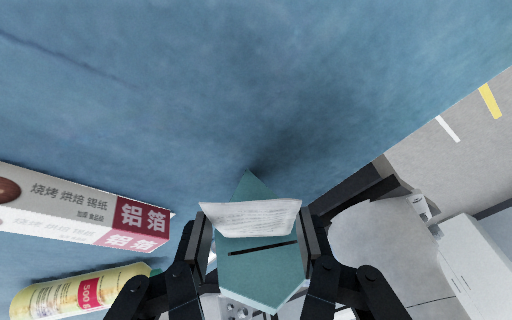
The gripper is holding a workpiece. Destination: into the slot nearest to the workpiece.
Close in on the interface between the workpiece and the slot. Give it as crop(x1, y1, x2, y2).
crop(120, 100, 310, 290)
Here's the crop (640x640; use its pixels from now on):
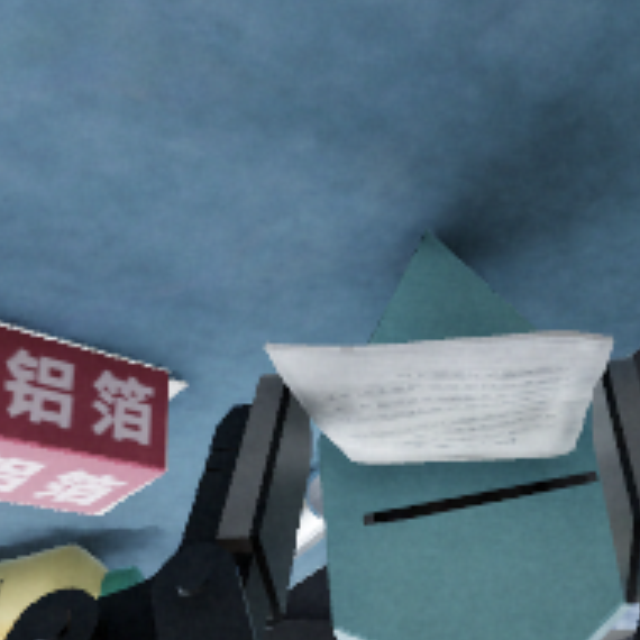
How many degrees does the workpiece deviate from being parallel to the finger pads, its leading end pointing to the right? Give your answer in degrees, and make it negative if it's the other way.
0
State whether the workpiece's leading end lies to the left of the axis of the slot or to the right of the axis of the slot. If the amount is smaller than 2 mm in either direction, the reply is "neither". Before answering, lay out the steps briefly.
Leading end at x=462, y=458, slot at x=482, y=498
Gap along the axis ≈ 13.2 mm
Pushed straight in, it lands at x=461, y=478
Its miss has a component of 22.1 px to the left
Scale that way ≈ 3.67 px/mm
Offset = 22.1 / 3.67 = 6.0 mm
So: Left
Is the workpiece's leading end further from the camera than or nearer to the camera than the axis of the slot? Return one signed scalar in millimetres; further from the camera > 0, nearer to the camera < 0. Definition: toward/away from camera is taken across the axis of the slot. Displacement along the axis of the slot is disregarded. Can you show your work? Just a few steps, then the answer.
Leading end at x=462, y=458, slot at x=482, y=498
Gap along the axis ≈ 13.2 mm
Pushed straight in, it lands at x=461, y=478
Its miss has a component of 19.1 px further from the camera
Scale that way ≈ 3.62 px/mm
Offset = 19.1 / 3.62 = 5.3 mm
So: +5.3
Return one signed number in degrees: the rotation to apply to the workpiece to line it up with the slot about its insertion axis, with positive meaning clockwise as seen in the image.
-9
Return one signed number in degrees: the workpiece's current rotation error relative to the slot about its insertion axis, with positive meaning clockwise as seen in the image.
9
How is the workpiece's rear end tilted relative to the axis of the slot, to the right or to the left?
Left
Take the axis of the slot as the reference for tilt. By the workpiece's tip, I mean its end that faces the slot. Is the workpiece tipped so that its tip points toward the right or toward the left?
Its tip points toward the right.
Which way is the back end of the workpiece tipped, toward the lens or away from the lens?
Toward the lens
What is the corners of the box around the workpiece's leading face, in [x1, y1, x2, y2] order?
[371, 453, 553, 464]
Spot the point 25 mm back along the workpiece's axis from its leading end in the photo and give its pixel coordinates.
x=457, y=438
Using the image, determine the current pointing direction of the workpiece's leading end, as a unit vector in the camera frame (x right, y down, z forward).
[0.05, 0.46, 0.89]
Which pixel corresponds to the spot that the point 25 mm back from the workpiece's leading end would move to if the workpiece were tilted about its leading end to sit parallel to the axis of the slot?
x=463, y=416
